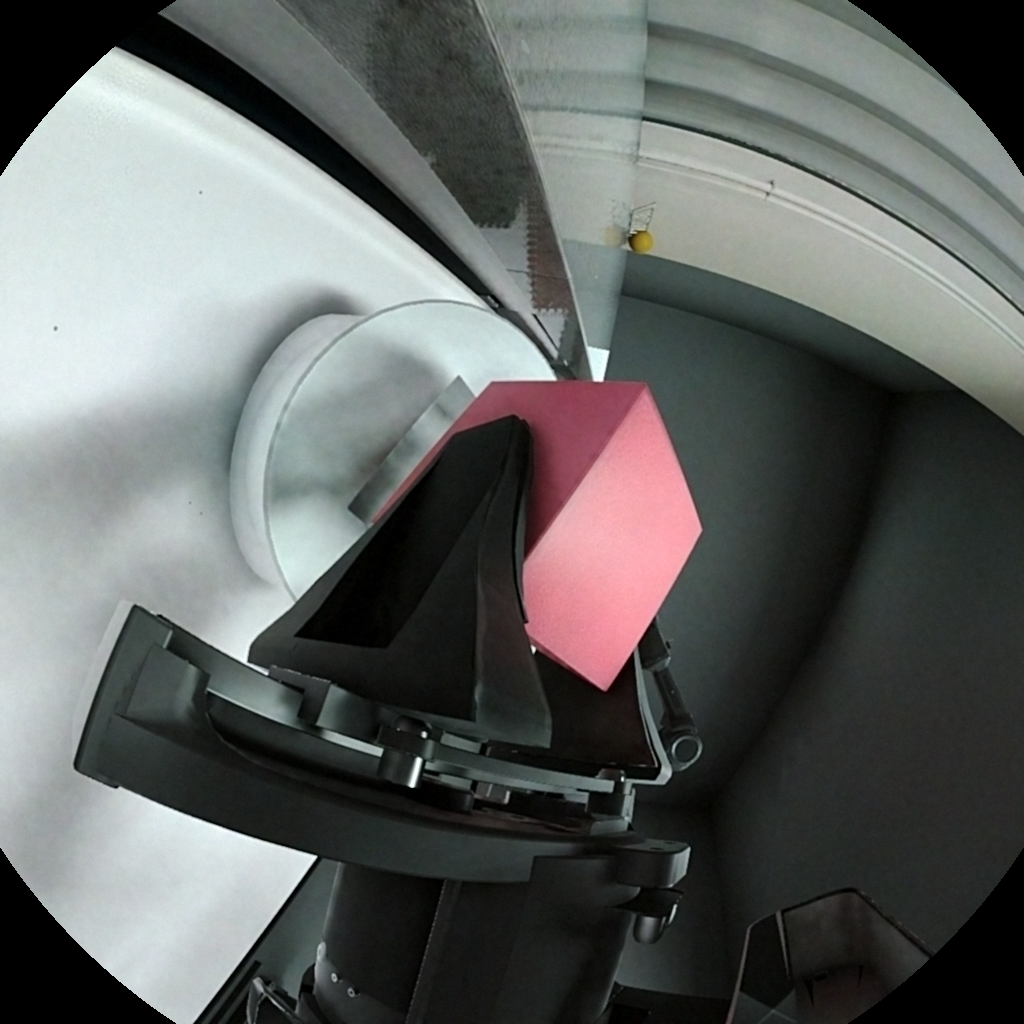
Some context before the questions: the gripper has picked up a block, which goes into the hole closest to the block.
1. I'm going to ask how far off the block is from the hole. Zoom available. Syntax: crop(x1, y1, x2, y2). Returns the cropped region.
crop(210, 250, 660, 700)
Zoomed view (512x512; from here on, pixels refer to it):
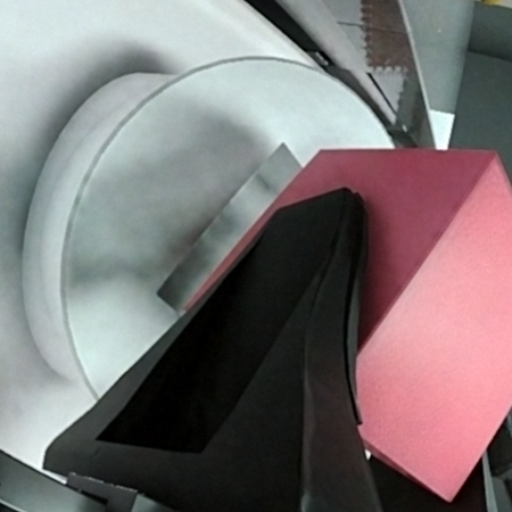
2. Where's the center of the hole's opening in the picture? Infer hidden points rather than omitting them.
(279, 274)
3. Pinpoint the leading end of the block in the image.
(314, 289)
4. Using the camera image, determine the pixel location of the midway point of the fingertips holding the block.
(401, 289)
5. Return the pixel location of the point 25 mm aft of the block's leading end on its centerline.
(369, 308)
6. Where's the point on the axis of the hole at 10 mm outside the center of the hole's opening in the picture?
(297, 280)
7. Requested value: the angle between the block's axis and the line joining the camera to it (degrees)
38.0
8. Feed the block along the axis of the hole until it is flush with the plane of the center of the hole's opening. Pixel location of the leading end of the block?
(278, 277)
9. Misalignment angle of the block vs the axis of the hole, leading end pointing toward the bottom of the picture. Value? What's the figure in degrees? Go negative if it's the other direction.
-1.0
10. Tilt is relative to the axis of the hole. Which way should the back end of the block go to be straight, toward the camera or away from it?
Away from the camera, by 3.9°.
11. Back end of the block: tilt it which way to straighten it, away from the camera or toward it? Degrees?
Away from the camera, 3.9°
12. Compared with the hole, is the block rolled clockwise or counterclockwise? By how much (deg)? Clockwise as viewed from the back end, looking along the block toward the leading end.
0.2° clockwise
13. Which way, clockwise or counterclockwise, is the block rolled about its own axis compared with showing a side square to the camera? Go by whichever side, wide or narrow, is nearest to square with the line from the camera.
Clockwise
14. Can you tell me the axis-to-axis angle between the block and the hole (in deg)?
4.1
